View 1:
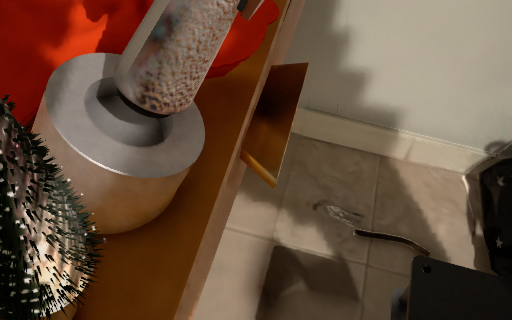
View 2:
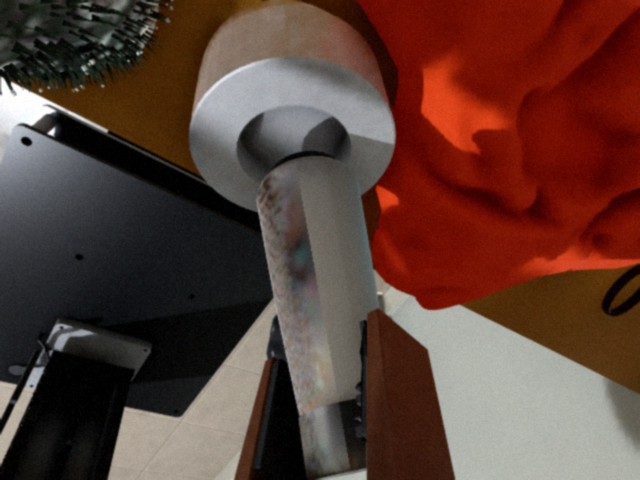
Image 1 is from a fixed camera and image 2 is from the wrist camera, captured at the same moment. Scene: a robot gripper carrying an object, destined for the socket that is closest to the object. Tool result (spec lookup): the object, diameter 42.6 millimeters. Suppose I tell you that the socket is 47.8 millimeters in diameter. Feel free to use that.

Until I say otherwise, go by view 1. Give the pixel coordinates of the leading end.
(145, 98)

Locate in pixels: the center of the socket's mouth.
(130, 110)

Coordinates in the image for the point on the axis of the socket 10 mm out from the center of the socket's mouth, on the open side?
(136, 97)

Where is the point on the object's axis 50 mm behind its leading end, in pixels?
(187, 22)

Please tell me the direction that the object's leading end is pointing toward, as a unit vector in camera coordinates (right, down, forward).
[-0.50, 0.67, 0.55]

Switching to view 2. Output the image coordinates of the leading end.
(304, 176)

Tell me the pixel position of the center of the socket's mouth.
(294, 153)

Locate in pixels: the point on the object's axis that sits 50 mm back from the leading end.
(323, 282)

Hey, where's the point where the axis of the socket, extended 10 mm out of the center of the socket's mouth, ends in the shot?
(295, 170)

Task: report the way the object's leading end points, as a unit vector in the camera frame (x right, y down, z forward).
[-0.16, -0.86, 0.49]

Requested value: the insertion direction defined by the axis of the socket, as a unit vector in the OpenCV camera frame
[-0.07, -0.81, 0.58]

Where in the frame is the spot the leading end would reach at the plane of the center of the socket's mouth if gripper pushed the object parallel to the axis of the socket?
(304, 166)

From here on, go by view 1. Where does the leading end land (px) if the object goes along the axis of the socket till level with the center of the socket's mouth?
(142, 105)

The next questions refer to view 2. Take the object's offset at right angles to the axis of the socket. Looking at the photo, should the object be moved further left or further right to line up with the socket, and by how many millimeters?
Further left, 4 mm

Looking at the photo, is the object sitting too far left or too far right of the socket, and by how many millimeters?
Too far right, 4 mm

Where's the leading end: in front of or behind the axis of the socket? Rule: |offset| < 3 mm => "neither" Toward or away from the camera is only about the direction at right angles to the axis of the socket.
Behind

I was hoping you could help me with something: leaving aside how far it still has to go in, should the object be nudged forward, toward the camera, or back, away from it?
forward

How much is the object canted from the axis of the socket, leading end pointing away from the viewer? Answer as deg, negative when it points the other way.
-6

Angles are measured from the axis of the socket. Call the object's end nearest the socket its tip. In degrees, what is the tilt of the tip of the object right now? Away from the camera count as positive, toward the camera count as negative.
-6°

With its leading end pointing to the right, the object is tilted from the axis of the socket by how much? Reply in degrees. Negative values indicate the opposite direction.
-5

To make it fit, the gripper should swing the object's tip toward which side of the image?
Right
